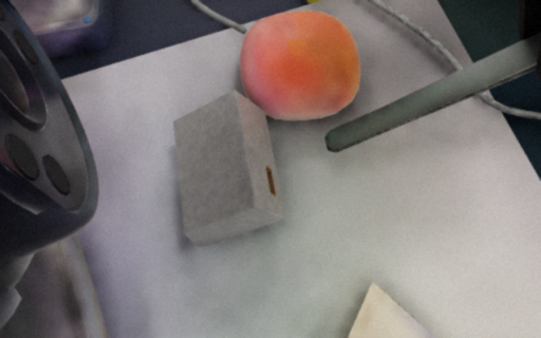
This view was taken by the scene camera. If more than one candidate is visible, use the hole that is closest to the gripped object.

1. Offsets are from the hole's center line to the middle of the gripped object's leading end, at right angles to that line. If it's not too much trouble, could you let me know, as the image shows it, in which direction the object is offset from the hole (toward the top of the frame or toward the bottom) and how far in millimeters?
Toward the top of the frame, 5.1 mm
